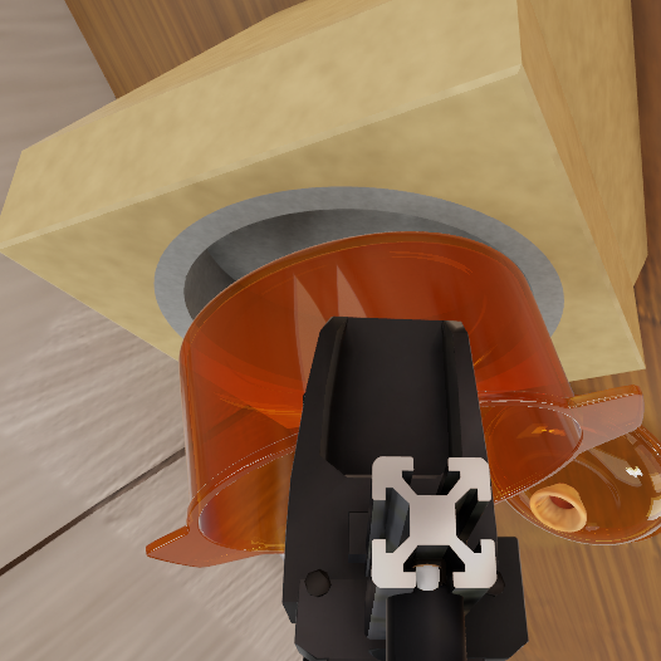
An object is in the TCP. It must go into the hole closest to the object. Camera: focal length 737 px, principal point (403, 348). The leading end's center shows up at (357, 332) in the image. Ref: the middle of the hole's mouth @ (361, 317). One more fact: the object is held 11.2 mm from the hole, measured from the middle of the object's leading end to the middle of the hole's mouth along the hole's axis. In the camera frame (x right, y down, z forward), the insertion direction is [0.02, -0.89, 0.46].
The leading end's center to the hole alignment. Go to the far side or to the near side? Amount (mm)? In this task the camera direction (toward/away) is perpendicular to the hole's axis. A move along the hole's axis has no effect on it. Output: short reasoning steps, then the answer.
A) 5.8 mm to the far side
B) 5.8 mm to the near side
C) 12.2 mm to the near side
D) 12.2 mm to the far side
Leading end at (357, 332), hole at (361, 317)
Gap along the axis ≈ 11.2 mm
Pushed straight in, it lands at (359, 291)
Its miss has a component of 25.4 px to the near side
Scale that way ≈ 2.08 px/mm
Offset = 25.4 / 2.08 = 12.2 mm
Answer: D
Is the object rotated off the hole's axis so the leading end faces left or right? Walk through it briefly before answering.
Leading end at (357, 332)
10 mm back along its center line: (366, 370)
If it were straight, that would be at (355, 371)
The difference has a component of 11.2 px right
At about 4.43 px/mm, that's 11.2 / 4.43 = 2.5 mm
Its back end leans asin(2.5 / 10) = 14° that way, so its leading end points left
Answer: Left
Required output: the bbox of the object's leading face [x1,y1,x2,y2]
[181, 226, 520, 407]
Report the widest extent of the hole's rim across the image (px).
351 px
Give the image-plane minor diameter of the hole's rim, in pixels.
178 px
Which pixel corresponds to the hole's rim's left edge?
(186, 307)
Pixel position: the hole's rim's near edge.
(366, 209)
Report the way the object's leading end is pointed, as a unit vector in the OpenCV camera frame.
[-0.24, -0.87, 0.44]
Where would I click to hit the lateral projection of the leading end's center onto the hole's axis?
(359, 356)
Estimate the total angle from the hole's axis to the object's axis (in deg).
15°
